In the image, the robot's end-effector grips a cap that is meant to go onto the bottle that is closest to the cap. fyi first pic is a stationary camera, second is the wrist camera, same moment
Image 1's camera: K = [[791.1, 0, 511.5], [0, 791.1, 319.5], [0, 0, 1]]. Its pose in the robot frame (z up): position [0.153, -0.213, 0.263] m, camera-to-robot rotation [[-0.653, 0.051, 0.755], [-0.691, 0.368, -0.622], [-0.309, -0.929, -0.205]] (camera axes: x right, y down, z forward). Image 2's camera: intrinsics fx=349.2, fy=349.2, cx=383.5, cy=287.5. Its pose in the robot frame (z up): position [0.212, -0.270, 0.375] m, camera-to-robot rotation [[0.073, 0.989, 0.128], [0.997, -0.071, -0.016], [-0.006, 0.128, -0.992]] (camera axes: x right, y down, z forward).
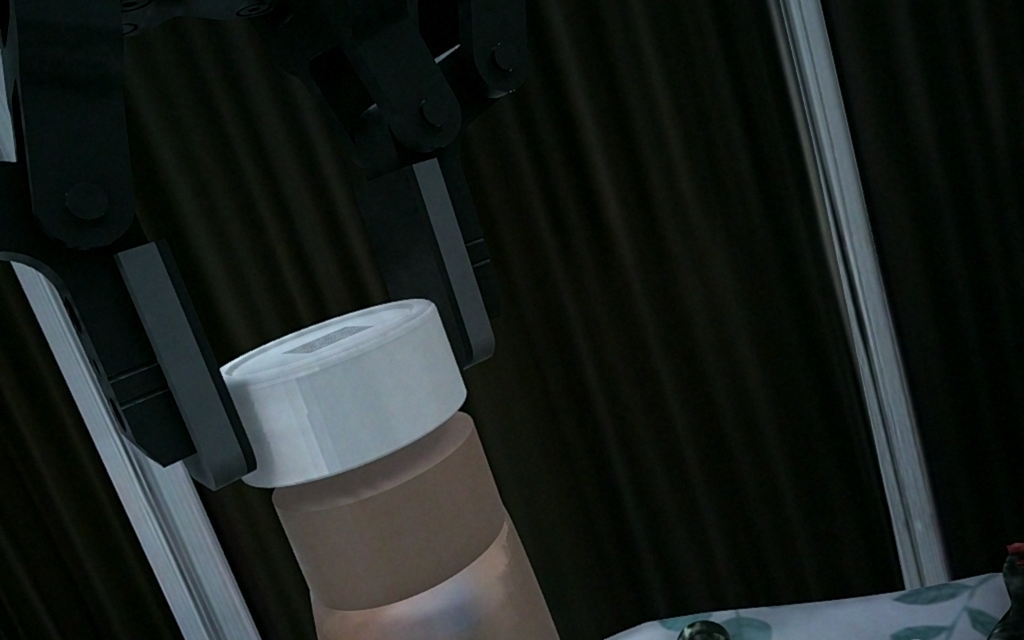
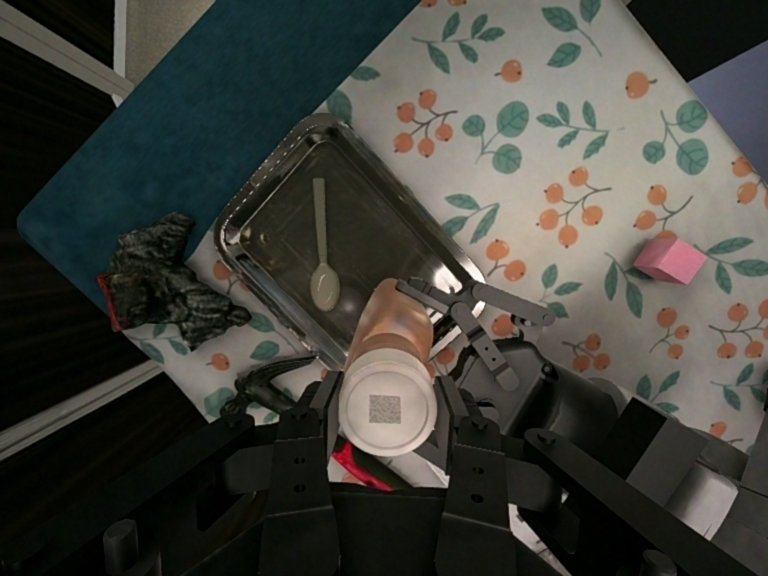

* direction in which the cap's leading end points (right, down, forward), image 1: [0.30, 0.93, 0.20]
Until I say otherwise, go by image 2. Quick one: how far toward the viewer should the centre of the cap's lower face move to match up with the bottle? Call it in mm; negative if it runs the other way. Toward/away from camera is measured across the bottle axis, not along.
+3
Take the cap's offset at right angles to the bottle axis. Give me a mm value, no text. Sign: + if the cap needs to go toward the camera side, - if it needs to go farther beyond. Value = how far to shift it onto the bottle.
3
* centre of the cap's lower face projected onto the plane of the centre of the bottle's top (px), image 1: (365, 453)
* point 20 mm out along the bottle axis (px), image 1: (333, 350)
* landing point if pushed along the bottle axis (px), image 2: (387, 388)
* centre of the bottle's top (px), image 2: (387, 381)
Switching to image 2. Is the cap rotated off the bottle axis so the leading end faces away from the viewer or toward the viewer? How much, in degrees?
0°
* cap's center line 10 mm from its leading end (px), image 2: (387, 402)
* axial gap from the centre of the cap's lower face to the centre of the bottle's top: 5 mm
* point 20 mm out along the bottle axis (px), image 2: (387, 400)
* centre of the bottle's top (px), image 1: (374, 455)
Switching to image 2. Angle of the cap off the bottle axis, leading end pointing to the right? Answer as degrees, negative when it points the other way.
+1
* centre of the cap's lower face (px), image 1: (356, 430)
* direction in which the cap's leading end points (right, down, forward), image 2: [0.02, -0.13, 0.99]
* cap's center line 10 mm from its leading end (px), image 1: (337, 379)
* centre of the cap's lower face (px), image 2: (387, 392)
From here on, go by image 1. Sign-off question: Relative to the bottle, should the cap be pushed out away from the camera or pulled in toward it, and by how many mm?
In toward the camera, 3 mm
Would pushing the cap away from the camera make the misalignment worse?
Yes
